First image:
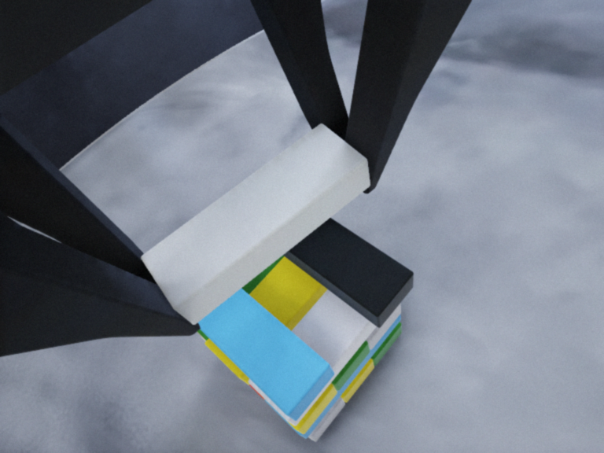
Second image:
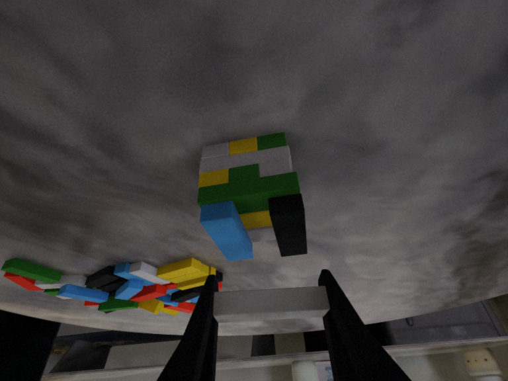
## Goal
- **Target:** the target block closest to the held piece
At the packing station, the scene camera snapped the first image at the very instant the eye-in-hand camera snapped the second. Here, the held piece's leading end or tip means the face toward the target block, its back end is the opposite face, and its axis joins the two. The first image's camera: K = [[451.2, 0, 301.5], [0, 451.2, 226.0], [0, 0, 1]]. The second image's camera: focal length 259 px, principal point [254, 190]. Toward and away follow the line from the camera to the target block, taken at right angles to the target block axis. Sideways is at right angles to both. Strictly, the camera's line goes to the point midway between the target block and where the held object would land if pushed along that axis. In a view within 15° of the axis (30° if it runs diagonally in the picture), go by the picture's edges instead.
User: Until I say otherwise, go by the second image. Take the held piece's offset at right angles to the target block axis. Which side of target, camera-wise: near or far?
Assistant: Far.

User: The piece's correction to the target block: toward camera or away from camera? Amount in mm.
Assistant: Toward camera, 4.4 mm.

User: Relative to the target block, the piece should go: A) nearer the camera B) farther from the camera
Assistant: A

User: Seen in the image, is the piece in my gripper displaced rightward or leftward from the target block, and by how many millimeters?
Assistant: Rightward, 3.2 mm

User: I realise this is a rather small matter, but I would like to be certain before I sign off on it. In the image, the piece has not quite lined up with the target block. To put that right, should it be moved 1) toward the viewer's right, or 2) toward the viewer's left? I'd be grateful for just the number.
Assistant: 2
